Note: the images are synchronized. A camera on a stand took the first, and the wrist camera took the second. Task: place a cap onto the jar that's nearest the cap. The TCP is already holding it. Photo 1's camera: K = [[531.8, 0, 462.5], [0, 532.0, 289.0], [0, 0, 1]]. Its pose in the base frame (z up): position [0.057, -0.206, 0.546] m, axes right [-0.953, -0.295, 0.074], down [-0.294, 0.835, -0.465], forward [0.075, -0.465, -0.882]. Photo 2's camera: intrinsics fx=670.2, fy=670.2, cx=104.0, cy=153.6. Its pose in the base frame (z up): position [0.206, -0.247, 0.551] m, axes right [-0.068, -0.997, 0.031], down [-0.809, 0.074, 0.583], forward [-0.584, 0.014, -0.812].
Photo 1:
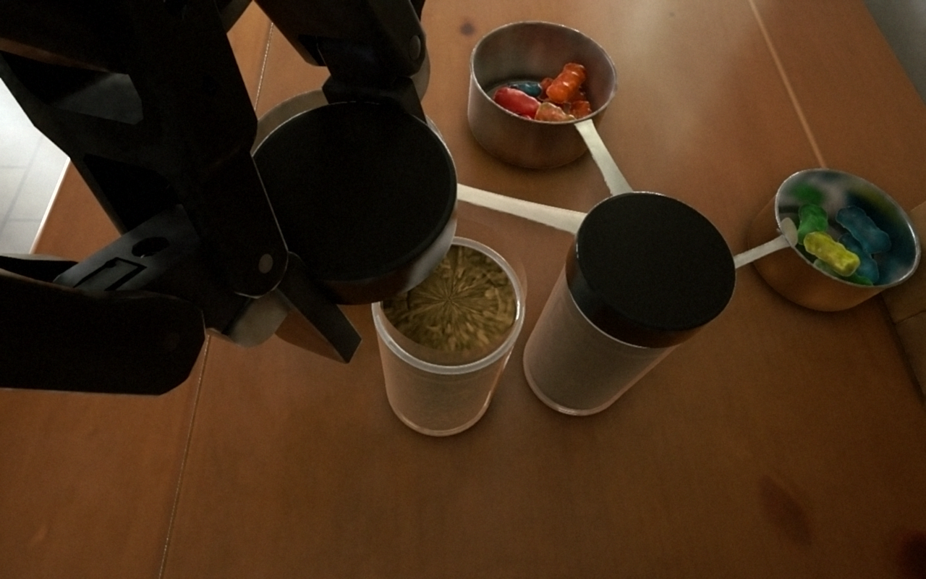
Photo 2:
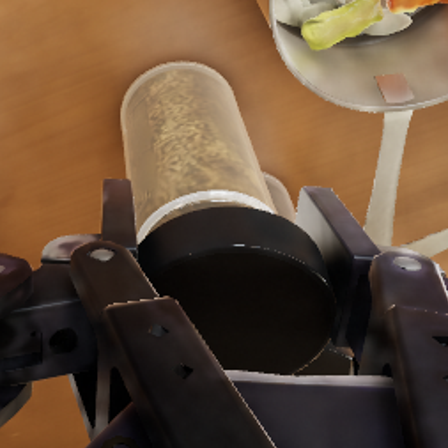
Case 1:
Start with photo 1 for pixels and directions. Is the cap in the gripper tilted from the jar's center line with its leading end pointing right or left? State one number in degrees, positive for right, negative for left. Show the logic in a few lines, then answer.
Leading end at [358, 215]
10 mm back along its center line: [351, 189]
If it were straight, that would be at [354, 187]
The difference has a component of 2.5 px left
At about 4.83 px/mm, that's 2.5 / 4.83 = 0.5 mm
Its rear end leans asin(0.5 / 10) = 3° that way, so its leading end points right
Answer: 3
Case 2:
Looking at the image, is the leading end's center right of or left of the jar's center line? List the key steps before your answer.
Leading end at [358, 215], jar at [449, 298]
Gap along the axis ≈ 31.9 mm
Pushed straight on, it lands at [370, 282]
Its miss has a component of 79.1 px left
Scale that way ≈ 3.6 px/mm
Offset = 79.1 / 3.6 = 22.0 mm
Answer: left
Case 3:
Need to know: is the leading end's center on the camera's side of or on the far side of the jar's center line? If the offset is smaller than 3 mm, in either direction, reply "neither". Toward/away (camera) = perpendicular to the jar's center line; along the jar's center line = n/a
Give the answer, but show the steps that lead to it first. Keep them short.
Photo 1: leading end at [358, 215], jar at [449, 298]
Photo 2: leading end at [223, 282], jar at [209, 254]
Let g be the gap along the axis, d the offset away from photo 1's camera, and s the offset to the right in photo 1
s ≈ -22.0 mm
In photo 1 it looks 16.4 mm out along the axis: 0.45 g + 0.88 d + 0.15 s = 16.4
In photo 2 it looks 6.7 mm out along the axis: 0.71 g - 0.13 d + 0.69 s = 6.7
Solving: g = 31.9 mm, d = 6.1 mm
Answer: far side
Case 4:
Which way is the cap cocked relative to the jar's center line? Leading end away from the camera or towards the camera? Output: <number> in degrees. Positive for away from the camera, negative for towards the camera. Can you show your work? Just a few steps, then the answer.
If it were straight, the cap would be seen about 36° from end-on
It's seen about 33° from end-on
Its rear end leans 36 - 33 = 3° towards the camera, so its leading end points away from the camera
Answer: 3
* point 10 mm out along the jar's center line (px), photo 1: [451, 281]
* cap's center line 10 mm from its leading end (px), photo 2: [228, 316]
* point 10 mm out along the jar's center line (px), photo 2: [215, 280]
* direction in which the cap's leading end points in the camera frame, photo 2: [0.04, -0.56, 0.82]
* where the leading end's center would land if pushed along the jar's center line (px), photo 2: [201, 193]
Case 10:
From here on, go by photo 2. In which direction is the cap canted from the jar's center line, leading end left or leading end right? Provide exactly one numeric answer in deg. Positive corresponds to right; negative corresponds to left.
4
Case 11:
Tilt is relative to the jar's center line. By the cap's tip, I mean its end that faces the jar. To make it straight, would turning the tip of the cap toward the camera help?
Yes
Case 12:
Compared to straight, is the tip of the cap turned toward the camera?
No
